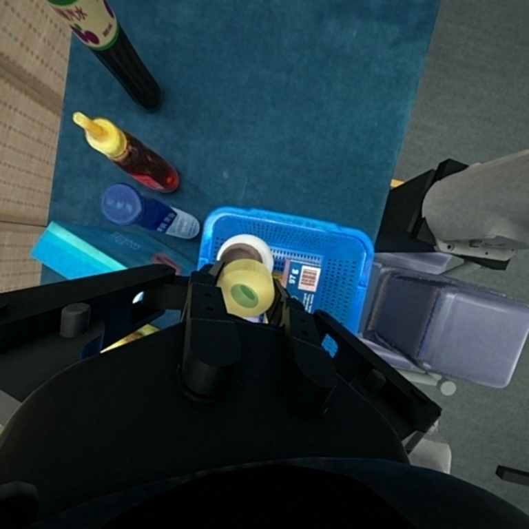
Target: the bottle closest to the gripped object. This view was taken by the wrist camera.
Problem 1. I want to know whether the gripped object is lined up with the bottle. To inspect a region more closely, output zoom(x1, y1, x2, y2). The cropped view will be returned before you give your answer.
zoom(190, 210, 320, 340)
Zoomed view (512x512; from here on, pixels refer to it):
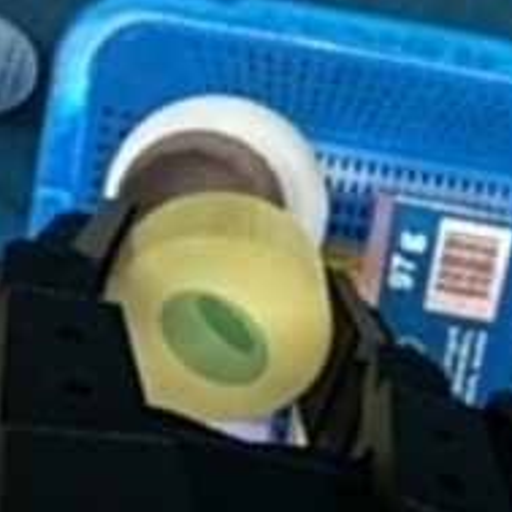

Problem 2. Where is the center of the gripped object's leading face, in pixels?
(221, 282)

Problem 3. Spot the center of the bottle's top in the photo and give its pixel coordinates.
(189, 221)

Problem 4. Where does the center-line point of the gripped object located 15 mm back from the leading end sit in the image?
(216, 329)

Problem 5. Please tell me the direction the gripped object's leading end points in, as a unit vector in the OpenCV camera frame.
[-0.04, -0.46, 0.89]

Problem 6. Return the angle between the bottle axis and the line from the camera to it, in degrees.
10°

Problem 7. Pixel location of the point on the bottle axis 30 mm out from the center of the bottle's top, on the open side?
(161, 235)

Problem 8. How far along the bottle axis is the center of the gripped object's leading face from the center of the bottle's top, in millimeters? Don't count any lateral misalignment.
Can't tell exactly from nearly end-on: about 6 to 21 mm. A side view would help.

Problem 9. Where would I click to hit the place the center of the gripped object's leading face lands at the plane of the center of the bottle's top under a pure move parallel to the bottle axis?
(229, 270)

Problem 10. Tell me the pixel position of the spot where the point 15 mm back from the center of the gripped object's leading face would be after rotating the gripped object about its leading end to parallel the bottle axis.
(211, 297)

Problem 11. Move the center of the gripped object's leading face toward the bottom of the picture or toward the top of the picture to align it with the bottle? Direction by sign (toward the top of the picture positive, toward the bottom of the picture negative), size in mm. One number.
11

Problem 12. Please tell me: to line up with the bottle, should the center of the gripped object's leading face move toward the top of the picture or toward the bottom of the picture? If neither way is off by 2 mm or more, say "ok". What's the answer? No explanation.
Up

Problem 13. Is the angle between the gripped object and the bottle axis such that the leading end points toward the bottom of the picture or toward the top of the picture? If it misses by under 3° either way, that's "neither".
Up

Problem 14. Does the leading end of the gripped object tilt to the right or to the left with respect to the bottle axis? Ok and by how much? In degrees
Left, 2°

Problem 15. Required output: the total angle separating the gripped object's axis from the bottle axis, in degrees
23°
